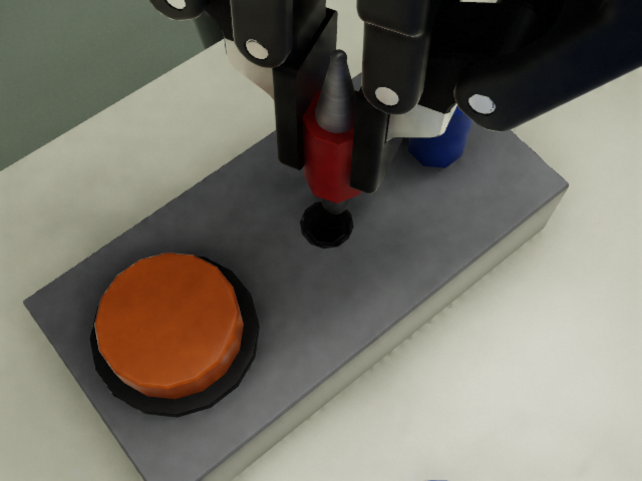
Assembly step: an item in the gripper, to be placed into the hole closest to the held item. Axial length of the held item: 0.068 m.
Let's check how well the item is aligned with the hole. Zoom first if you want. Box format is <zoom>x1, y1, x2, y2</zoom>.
<zoom>270, 120, 410, 260</zoom>
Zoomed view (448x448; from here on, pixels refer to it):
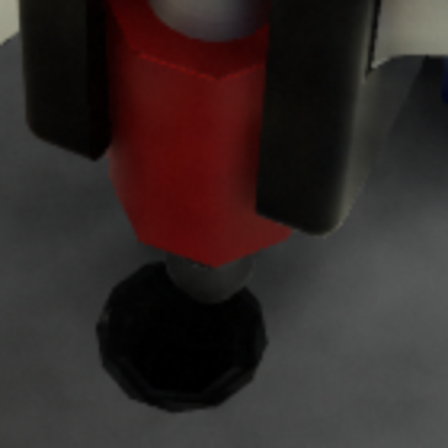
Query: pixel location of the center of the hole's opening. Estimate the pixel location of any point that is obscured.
(181, 334)
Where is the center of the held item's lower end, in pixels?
(210, 280)
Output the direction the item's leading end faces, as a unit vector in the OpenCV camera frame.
[0.01, 0.43, 0.90]
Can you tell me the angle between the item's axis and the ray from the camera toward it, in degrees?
28°
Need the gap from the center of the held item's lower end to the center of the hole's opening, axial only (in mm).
1.2 mm
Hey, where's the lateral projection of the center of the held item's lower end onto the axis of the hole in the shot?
(181, 328)
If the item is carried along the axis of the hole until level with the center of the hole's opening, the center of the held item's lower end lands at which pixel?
(209, 286)
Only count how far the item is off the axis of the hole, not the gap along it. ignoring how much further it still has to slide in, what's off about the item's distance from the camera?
it's too far
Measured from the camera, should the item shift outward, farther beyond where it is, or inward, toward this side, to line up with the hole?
Inward
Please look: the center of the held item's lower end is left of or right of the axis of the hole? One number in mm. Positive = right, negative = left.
2.5
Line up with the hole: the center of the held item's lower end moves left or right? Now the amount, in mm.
Left, 2.5 mm
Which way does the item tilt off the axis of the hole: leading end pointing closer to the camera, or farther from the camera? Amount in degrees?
Closer, 1°
